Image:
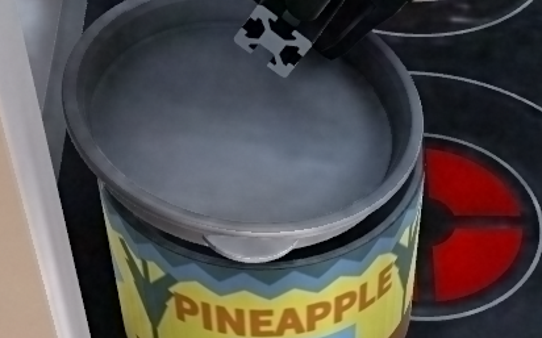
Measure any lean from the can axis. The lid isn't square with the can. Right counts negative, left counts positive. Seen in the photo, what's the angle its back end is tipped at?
-6.8°
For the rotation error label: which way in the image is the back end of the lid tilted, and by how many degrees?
Right, 6.8°
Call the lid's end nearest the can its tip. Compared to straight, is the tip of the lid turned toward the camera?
No
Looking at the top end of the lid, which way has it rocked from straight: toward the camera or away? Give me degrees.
Toward the camera, 1.9°
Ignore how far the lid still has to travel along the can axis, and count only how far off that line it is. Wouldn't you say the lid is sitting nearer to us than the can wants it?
Yes
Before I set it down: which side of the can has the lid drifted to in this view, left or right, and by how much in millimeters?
Left, 3.5 millimeters
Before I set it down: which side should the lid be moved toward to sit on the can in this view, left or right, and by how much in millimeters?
Right, 3.5 millimeters
